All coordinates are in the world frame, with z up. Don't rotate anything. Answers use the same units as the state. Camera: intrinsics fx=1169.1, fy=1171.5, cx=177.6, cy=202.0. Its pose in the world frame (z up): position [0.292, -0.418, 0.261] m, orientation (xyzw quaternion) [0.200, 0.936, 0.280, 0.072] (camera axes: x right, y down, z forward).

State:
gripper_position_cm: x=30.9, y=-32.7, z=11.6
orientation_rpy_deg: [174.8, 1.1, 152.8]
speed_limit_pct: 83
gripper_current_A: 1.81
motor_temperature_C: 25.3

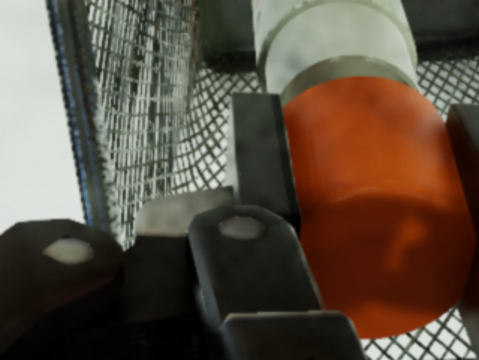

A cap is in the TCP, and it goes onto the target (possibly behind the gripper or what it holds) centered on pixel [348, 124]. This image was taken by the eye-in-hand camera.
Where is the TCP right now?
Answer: x=30.9, y=-32.7, z=11.6

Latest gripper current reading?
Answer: 1.81 A

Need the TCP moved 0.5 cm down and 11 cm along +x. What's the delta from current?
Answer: x=11.0, y=0.0, z=-0.5
